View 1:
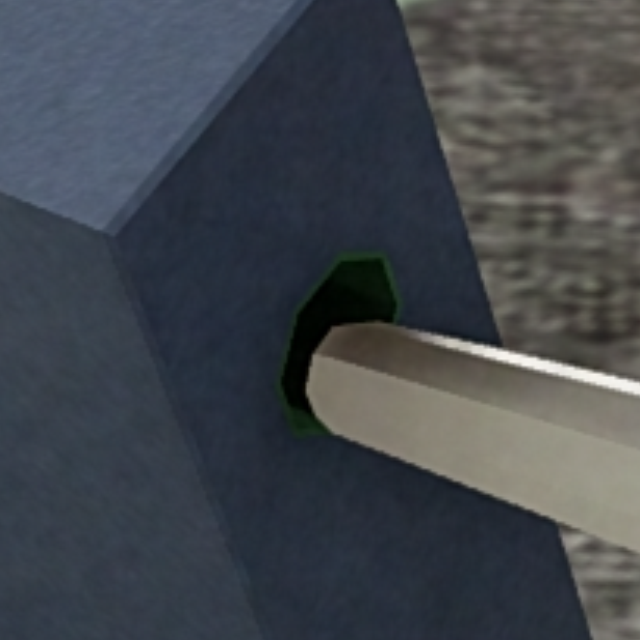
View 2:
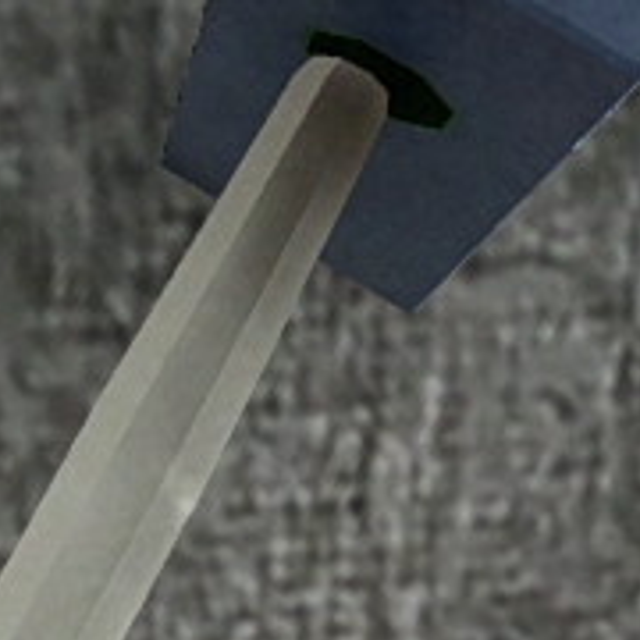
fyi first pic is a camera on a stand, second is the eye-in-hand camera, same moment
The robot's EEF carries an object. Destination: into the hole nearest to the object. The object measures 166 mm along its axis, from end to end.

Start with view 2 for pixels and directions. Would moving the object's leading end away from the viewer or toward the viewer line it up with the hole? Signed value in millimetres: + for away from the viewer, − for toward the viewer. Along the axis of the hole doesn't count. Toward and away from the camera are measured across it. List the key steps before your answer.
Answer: View 2: leading end at (349, 79), hole at (378, 81)
View 1: leading end at (334, 370), hole at (339, 343)
Let g be the gap along the axis, d the offset away from view 2's camera, and s the offset to the right in view 2
s ≈ -1.8 mm
In view 2 it looks 0.8 mm out along the axis: 0.96 g + 0.28 d = 0.8
In view 1 it looks 1.6 mm across the axis (down is positive): 0.52 d - 0.85 s = 1.6
Solving: g = 0.8 mm, d = 0.1 mm
So: -0.1
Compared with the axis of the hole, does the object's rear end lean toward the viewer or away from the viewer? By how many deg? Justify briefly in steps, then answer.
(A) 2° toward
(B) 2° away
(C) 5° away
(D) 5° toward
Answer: Leading end at (349, 79)
30 mm back along its center line: (132, 479)
If it were straight, that would be at (111, 470)
The difference has a component of 2.0 px toward the viewer
At about 1.7 px/mm, that's 2.0 / 1.7 = 1.2 mm
Its rear end leans asin(1.2 / 30) = 2° that way, so its leading end points away from the viewer
So: A
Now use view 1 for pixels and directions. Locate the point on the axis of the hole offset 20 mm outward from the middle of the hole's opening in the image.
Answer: (608, 449)
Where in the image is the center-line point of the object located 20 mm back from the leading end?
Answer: (610, 455)
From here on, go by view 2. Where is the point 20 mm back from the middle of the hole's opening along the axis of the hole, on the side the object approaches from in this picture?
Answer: (216, 345)
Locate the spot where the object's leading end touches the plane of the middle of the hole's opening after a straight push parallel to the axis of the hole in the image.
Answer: (355, 68)
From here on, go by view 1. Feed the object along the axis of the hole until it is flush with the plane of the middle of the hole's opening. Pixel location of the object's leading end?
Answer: (324, 366)
